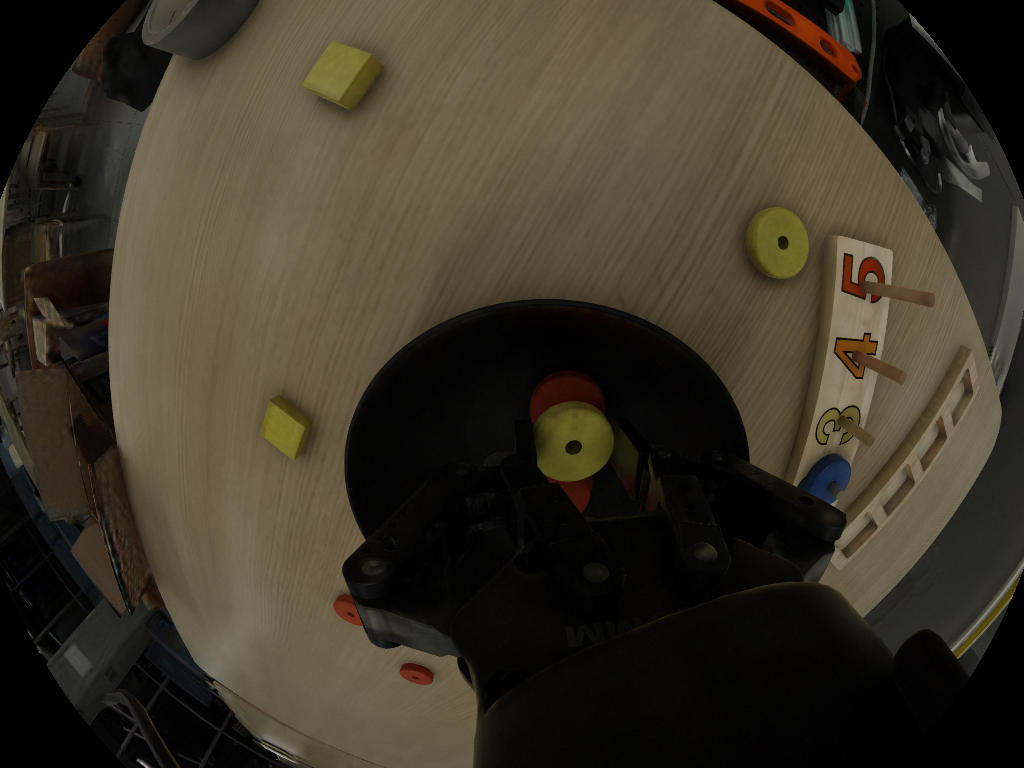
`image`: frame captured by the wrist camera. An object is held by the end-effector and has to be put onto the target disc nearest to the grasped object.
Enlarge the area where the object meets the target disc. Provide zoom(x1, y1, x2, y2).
zoom(510, 320, 650, 460)
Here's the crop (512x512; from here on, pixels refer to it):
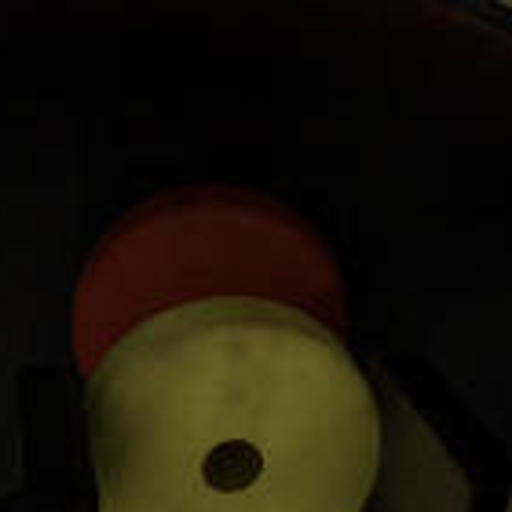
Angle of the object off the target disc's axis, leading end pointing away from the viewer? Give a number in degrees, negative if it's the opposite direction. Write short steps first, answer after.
Leading end at (219, 427)
10 mm back along its center line: (234, 468)
If it were straight, that would be at (222, 466)
The difference has a component of 2.8 px away from the viewer
At about 7.27 px/mm, that's 2.8 / 7.27 = 0.4 mm
Its back end leans asin(0.4 / 10) = 2° that way, so its leading end points toward the viewer
Final answer: -2
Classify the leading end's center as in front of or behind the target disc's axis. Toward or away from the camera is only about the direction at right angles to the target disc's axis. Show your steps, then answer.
Leading end at (219, 427), target disc at (212, 336)
Gap along the axis ≈ 13.2 mm
Pushed straight on, it lands at (214, 382)
Its miss has a component of 45.5 px away from the viewer
Scale that way ≈ 6.79 px/mm
Offset = 45.5 / 6.79 = 6.7 mm
Final answer: Behind
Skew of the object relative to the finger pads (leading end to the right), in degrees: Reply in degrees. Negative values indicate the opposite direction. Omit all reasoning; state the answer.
0
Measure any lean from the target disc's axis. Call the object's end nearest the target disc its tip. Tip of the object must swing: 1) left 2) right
2
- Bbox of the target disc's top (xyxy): [76, 208, 346, 456]
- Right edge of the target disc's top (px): (347, 322)
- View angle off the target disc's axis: 24°
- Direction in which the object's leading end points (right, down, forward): [-0.04, -0.35, 0.93]
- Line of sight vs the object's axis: 31°
